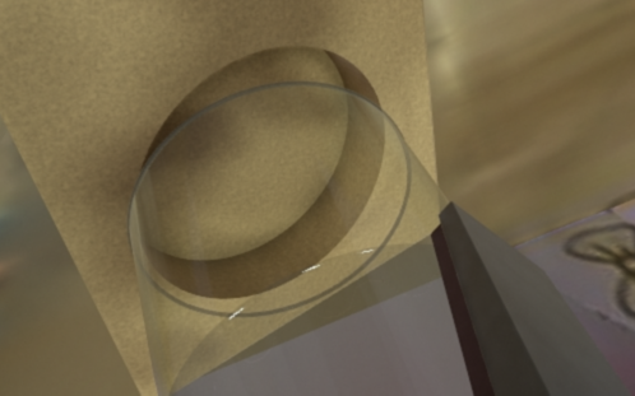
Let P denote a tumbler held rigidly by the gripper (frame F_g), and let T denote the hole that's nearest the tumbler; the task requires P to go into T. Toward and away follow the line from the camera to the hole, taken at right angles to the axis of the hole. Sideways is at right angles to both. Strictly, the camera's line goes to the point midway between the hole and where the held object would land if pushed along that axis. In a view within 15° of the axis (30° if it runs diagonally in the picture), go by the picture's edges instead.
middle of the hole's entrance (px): (272, 179)
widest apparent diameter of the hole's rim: 286 px
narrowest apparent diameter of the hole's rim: 211 px
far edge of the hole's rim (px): (336, 246)
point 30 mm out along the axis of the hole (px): (335, 241)
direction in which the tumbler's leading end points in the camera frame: [-0.27, -0.47, 0.84]
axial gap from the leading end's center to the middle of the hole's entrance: 10 mm
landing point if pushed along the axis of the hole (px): (257, 189)
